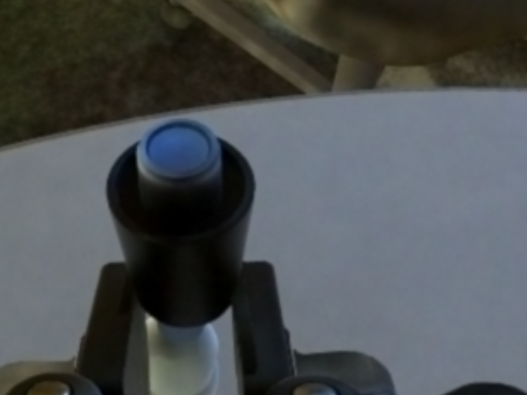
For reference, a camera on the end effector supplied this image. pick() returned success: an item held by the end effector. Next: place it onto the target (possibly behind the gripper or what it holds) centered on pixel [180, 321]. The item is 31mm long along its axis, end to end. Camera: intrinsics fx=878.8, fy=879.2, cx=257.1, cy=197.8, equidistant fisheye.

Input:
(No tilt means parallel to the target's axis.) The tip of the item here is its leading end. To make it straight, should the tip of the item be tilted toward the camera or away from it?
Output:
The tip should be tilted 5.0° away from the camera.
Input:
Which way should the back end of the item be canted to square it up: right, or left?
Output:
It should be canted right.
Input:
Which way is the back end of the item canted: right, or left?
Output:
It's canted left.
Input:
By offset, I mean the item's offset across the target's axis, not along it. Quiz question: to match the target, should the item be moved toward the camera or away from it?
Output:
Away from it
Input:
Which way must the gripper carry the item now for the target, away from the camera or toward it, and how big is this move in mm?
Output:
Away from the camera, 2 mm.
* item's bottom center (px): [186, 285]
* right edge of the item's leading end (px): [238, 289]
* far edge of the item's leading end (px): [192, 243]
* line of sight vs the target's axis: 25.2 degrees
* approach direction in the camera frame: [-0.14, 0.54, 0.83]
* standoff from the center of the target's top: 17 mm
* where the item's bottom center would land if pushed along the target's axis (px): [179, 332]
